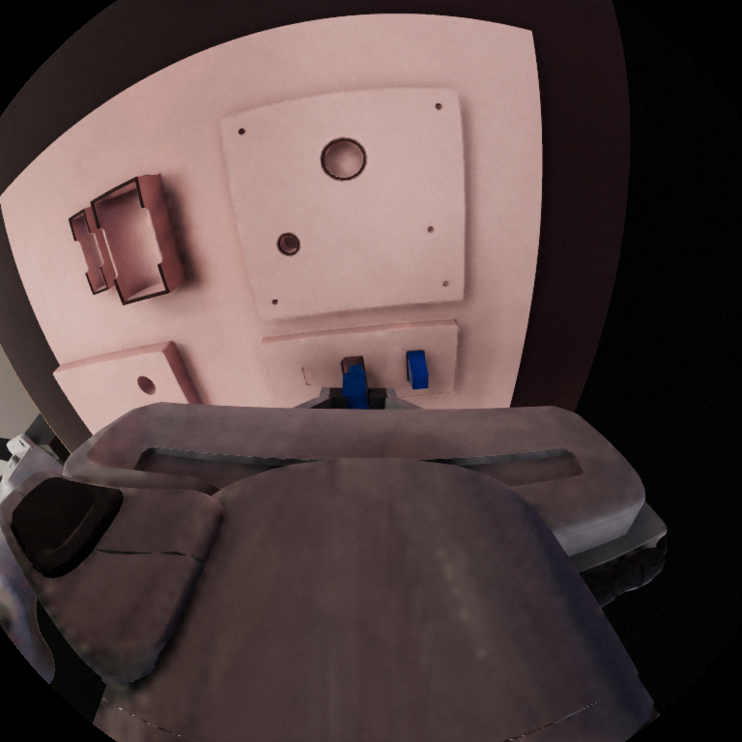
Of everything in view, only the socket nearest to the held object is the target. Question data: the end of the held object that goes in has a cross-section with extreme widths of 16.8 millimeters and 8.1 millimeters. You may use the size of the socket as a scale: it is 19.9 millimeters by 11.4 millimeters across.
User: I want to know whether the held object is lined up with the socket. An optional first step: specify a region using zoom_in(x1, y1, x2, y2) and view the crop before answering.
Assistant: zoom_in(290, 330, 390, 430)
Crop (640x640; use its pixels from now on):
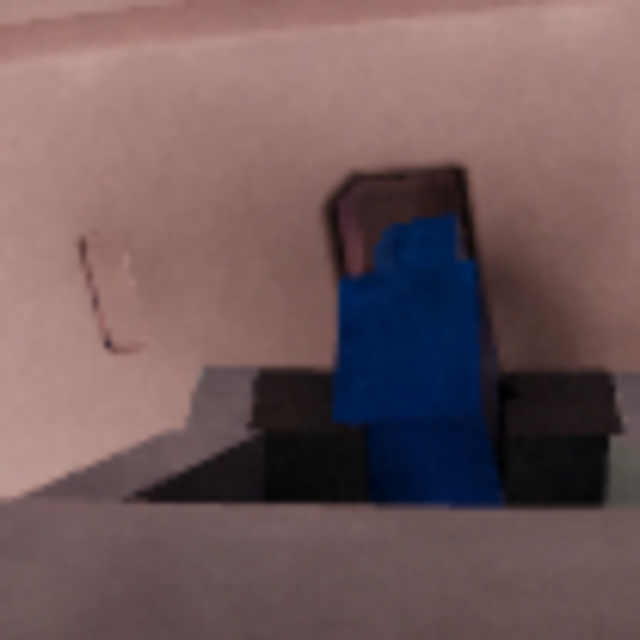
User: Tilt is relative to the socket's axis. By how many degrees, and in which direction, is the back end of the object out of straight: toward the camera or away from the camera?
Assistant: 6°, away from the camera
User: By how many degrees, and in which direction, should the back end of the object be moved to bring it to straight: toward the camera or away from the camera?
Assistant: 6°, toward the camera
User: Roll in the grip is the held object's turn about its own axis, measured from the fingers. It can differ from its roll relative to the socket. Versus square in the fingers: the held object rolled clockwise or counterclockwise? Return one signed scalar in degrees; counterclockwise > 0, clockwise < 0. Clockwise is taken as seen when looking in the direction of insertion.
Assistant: 11
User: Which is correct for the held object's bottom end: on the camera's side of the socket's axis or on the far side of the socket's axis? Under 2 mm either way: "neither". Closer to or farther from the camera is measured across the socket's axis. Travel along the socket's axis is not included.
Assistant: neither
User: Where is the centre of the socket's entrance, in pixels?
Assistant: (406, 268)
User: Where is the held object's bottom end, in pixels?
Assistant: (430, 287)
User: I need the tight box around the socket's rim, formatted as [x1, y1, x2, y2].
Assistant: [335, 176, 476, 351]
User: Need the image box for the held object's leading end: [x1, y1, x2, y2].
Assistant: [375, 214, 486, 354]
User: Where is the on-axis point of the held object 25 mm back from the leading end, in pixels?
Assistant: (432, 492)
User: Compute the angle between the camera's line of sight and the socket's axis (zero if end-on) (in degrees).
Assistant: 36°
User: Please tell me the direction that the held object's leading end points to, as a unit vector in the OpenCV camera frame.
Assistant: [-0.04, -0.66, 0.75]
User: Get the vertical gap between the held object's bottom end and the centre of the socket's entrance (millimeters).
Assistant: 3.6 mm
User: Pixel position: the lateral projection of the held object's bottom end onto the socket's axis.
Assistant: (406, 291)
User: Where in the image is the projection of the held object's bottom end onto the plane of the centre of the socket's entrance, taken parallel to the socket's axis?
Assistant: (430, 264)
